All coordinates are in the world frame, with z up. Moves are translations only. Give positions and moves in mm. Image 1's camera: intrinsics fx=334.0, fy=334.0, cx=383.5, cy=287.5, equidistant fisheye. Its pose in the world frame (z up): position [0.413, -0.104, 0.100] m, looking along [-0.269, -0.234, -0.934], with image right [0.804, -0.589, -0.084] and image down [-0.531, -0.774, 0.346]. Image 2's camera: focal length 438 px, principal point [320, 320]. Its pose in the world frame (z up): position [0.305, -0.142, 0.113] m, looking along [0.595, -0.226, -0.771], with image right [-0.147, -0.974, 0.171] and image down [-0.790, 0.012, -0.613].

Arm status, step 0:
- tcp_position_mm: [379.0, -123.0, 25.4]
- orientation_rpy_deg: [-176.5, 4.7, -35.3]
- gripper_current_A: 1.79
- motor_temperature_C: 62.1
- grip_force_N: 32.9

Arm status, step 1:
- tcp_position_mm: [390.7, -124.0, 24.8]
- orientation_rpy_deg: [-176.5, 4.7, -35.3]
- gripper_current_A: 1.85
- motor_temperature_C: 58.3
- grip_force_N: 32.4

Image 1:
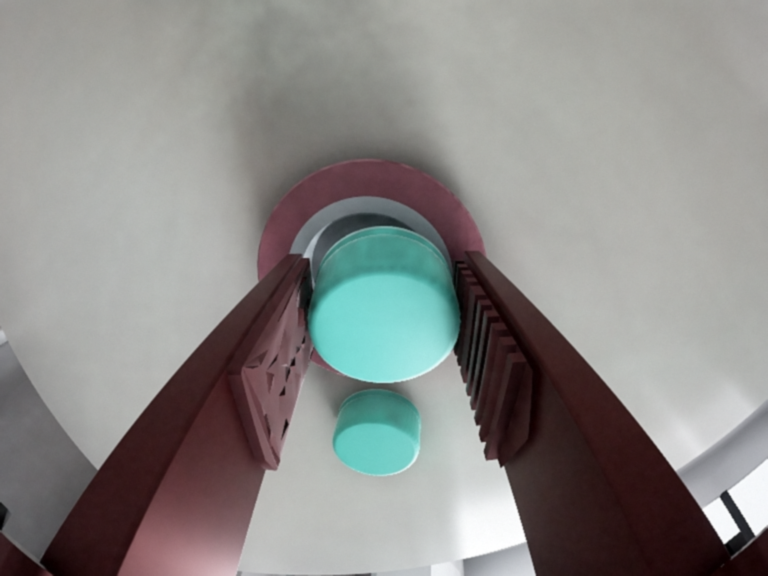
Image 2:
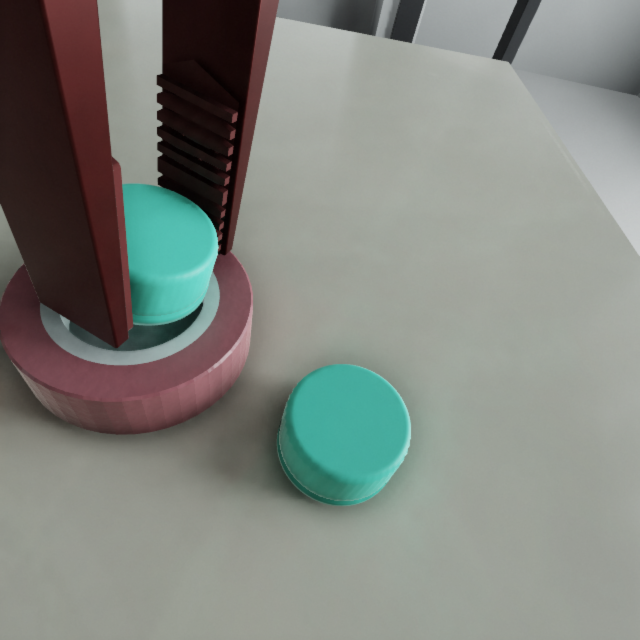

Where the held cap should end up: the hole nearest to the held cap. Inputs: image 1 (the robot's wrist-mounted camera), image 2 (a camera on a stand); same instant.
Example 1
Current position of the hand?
[390.7, -124.0, 24.8]
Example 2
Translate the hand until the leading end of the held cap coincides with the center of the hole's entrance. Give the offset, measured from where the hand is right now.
[-3.7, 2.7, -4.5]
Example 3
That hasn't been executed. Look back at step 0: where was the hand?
[379.0, -123.0, 25.4]
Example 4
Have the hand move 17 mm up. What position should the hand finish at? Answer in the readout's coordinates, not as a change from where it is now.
[390.7, -124.0, 41.8]
